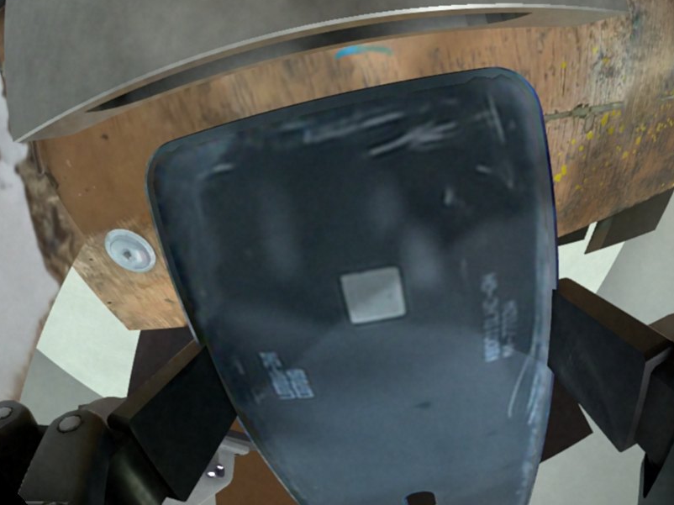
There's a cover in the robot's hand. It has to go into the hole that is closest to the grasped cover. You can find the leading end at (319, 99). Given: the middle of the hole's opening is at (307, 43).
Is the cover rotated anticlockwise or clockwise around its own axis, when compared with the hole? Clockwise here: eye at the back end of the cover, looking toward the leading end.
Anticlockwise

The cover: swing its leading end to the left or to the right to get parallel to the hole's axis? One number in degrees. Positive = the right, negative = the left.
-1

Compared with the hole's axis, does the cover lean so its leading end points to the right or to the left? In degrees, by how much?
Right, 1 degree

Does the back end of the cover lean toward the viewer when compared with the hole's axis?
Yes

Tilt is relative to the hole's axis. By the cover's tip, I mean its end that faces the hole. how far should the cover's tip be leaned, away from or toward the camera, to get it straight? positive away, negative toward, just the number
-7°

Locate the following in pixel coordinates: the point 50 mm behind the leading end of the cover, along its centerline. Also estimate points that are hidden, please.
(377, 349)

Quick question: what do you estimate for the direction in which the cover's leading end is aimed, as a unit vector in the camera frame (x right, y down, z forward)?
[-0.21, -0.97, -0.11]

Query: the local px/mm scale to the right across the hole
5.9

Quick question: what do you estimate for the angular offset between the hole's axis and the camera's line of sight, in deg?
77 degrees

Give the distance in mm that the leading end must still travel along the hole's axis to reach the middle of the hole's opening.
10 mm

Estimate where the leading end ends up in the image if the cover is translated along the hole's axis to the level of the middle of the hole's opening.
(308, 46)
